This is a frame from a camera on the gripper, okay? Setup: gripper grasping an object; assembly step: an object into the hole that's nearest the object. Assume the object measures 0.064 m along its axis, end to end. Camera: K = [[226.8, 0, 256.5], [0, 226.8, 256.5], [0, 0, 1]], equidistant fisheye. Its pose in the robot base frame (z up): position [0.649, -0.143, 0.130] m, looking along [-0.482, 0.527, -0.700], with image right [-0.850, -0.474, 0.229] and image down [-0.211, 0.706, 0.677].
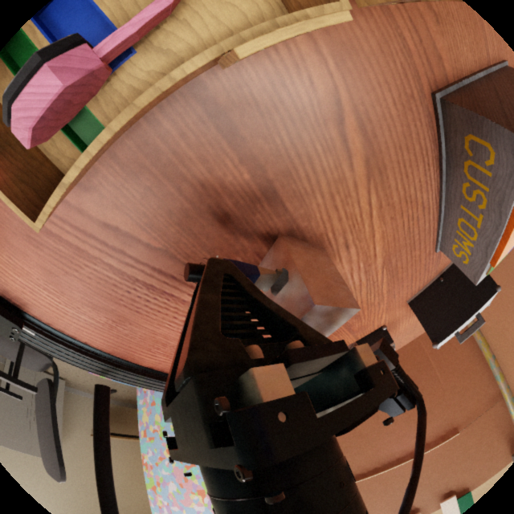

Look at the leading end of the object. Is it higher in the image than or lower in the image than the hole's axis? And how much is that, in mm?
0.3 mm higher
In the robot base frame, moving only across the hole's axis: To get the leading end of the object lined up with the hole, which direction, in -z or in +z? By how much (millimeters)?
0.0 mm
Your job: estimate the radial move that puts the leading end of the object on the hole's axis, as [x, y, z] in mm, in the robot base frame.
[0.0, 0.4, 0.0]
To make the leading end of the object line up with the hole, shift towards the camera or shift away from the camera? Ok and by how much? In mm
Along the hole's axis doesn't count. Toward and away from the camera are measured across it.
0.3 mm away
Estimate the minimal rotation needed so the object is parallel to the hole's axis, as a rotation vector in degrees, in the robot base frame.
[0, 6, -1]
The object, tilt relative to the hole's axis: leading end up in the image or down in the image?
up
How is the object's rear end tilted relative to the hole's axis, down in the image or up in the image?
down
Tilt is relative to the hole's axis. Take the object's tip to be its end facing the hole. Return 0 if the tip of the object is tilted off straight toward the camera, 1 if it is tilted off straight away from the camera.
1
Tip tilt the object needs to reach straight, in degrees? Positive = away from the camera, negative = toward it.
-3.9°
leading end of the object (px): (274,280)
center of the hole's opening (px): (279,282)
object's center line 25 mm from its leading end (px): (244,278)
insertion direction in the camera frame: [0.85, 0.21, 0.48]
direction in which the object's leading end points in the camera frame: [0.83, 0.13, 0.55]
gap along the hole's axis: 4.3 mm
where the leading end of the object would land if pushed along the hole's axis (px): (279,281)
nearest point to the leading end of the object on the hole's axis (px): (274,281)
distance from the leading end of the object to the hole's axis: 0.4 mm
